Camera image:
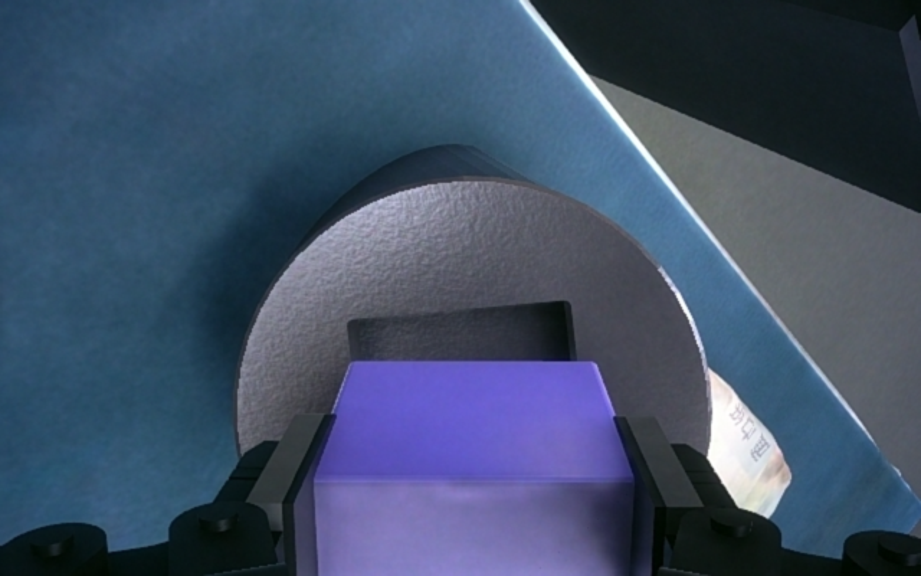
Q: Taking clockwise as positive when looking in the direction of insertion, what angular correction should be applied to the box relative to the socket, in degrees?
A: -5°

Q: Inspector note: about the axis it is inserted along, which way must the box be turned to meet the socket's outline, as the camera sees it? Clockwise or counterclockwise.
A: counterclockwise

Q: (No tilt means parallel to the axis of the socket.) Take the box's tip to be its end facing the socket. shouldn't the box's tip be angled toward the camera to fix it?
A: no

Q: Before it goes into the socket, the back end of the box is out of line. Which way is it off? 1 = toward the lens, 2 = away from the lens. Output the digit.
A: 2

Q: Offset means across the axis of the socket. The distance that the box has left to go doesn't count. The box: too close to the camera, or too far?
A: Too far

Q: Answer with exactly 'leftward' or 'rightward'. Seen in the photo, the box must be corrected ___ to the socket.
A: leftward
